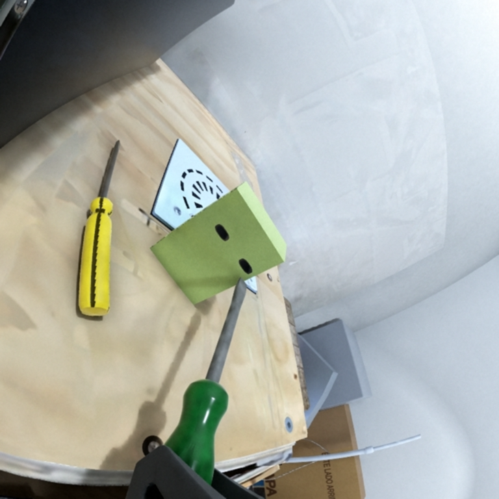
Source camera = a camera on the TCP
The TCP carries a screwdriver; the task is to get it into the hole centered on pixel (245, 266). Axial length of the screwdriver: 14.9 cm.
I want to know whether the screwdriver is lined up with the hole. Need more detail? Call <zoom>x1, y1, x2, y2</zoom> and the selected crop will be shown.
<zoom>180, 230, 280, 330</zoom>
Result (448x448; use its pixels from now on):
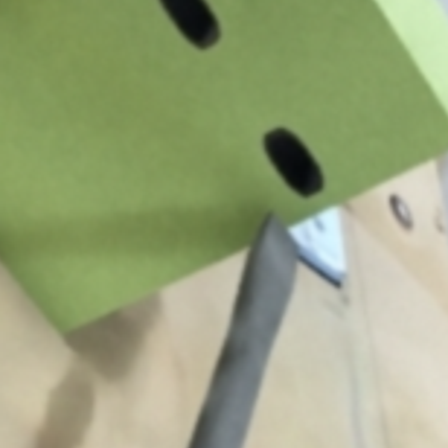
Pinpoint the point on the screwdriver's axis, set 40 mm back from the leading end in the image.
x=221, y=427
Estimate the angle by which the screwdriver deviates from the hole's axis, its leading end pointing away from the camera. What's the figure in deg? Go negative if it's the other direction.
-4
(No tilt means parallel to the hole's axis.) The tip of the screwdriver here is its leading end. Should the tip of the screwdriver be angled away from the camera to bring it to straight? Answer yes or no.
yes
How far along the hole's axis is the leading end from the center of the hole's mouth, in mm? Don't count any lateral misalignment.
2 mm
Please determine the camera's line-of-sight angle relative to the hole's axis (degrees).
30 degrees
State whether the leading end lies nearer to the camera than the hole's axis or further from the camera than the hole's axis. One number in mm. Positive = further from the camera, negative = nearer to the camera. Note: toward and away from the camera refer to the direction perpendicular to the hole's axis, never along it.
10
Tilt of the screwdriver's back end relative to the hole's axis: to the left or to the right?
right
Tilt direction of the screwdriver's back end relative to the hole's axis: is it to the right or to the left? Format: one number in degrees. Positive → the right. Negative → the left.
2
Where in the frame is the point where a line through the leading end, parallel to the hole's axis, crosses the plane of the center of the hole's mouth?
x=287, y=221
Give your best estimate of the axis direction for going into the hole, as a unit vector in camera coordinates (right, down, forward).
[0.17, -0.41, 0.90]
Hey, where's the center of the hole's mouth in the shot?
x=294, y=162
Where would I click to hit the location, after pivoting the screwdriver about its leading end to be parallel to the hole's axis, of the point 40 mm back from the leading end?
x=215, y=408
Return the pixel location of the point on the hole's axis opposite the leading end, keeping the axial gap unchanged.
x=290, y=170
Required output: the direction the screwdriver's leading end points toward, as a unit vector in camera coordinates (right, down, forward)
[0.16, -0.47, 0.87]
